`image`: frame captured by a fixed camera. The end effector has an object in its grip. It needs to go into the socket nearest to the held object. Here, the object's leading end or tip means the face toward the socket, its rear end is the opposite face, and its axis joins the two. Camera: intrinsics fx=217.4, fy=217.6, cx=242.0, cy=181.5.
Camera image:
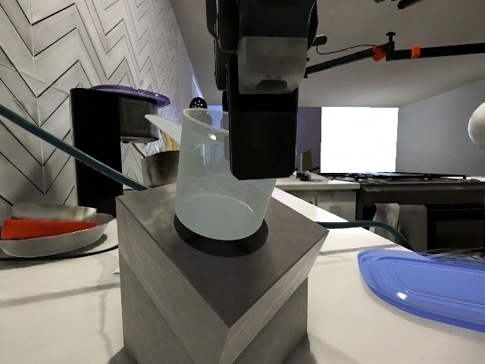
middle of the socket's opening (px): (222, 221)
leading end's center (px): (219, 213)
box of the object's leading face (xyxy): [175, 191, 260, 242]
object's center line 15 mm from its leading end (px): (224, 188)
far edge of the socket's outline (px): (227, 197)
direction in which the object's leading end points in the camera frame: [-0.23, 0.89, 0.40]
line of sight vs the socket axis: 53°
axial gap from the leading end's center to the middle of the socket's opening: 1.4 mm
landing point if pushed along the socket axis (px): (218, 215)
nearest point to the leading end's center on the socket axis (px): (223, 219)

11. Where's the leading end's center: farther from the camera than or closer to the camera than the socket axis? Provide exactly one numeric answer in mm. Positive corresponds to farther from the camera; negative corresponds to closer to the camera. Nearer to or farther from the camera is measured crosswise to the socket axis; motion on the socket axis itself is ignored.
4.3

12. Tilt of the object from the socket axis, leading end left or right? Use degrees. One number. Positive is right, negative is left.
-1

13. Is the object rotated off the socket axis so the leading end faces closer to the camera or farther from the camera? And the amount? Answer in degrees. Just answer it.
2° closer

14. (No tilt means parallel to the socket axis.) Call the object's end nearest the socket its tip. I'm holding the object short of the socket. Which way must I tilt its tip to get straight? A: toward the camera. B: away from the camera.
B
